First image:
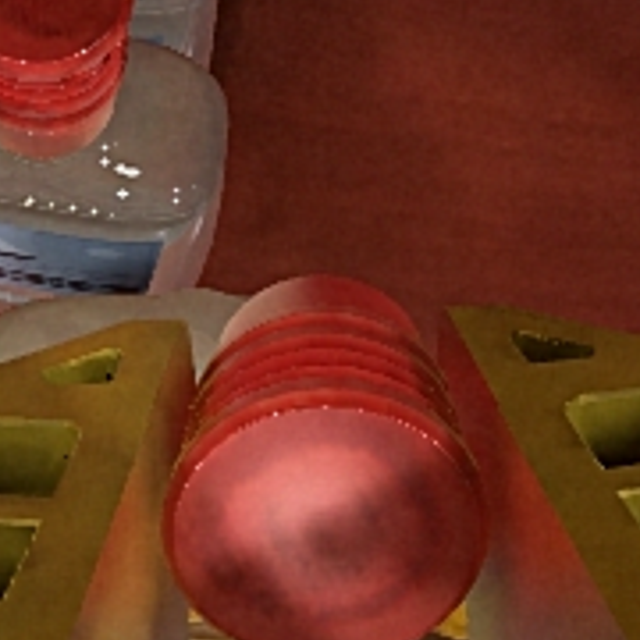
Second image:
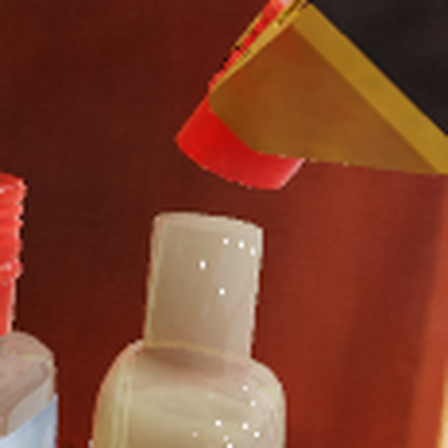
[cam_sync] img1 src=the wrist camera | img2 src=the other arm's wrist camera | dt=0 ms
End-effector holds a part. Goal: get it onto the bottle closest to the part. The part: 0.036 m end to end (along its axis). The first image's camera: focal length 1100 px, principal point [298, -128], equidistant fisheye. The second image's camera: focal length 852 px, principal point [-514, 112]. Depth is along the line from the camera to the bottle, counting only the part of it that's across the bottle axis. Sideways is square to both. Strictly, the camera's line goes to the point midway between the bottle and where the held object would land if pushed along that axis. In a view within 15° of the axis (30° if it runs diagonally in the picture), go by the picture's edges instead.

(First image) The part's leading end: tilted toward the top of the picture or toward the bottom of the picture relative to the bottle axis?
Up
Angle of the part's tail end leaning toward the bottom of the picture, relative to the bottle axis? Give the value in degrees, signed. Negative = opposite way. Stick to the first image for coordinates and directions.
25.2
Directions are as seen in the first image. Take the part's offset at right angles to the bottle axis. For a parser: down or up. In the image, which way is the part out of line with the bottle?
down
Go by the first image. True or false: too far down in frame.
True
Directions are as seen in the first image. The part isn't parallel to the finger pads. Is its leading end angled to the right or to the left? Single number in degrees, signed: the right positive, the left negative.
1.1
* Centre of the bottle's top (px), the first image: [199, 370]
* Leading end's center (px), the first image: [320, 372]
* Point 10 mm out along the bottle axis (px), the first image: [210, 359]
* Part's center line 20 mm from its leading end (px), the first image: [322, 450]
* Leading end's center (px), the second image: [227, 161]
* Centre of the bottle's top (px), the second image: [206, 224]
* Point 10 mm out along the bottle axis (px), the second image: [211, 179]
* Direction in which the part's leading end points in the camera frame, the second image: [-0.14, 0.82, 0.55]
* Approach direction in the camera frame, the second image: [0.02, 0.99, 0.14]
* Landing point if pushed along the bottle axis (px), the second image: [222, 216]
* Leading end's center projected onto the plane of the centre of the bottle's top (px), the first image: [295, 384]
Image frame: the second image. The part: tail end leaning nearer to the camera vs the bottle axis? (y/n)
Yes
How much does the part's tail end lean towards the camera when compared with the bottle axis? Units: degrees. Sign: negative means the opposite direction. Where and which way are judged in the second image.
14.3
